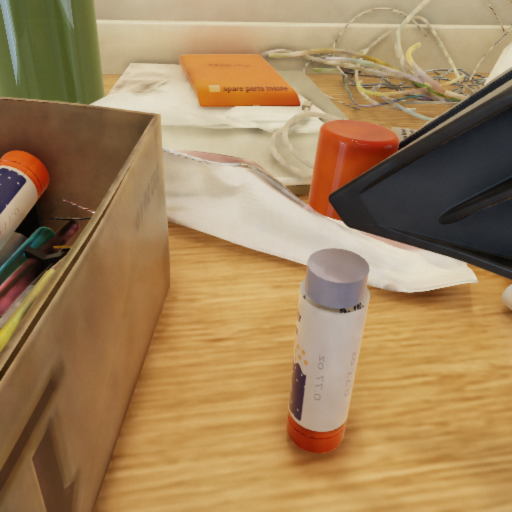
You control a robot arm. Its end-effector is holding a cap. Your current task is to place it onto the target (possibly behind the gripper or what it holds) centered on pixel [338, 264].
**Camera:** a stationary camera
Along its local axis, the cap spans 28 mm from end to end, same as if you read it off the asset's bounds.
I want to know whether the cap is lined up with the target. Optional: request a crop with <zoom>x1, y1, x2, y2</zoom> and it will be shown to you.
<zoom>150, 90, 400, 340</zoom>
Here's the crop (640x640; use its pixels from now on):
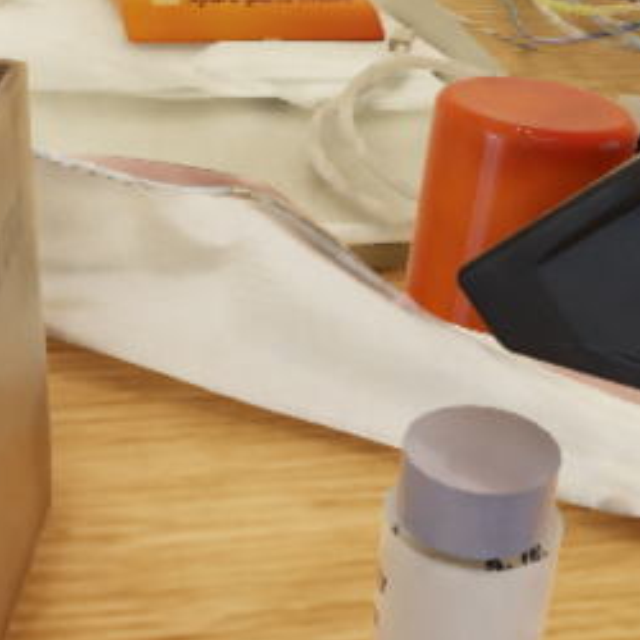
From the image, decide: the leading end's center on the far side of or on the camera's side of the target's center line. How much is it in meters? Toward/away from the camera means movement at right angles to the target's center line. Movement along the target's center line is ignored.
Far side, 0.0109 m
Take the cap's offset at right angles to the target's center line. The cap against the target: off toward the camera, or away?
away
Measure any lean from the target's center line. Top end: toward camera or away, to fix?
toward
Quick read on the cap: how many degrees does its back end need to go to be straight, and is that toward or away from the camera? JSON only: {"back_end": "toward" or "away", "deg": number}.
{"back_end": "toward", "deg": 5}
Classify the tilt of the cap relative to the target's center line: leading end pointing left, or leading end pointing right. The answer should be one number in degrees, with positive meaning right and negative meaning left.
-2
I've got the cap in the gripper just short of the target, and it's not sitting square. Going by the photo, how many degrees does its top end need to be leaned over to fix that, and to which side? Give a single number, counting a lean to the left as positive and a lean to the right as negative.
2°
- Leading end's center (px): (502, 298)
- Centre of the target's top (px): (482, 447)
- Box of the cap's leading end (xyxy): [405, 259, 599, 340]
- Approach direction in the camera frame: [-0.05, 0.83, 0.55]
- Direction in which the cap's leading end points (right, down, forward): [-0.10, 0.87, 0.48]
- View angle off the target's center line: 57 degrees
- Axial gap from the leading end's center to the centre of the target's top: 0.0176 m
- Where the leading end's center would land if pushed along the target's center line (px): (485, 405)
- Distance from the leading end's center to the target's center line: 0.0109 m
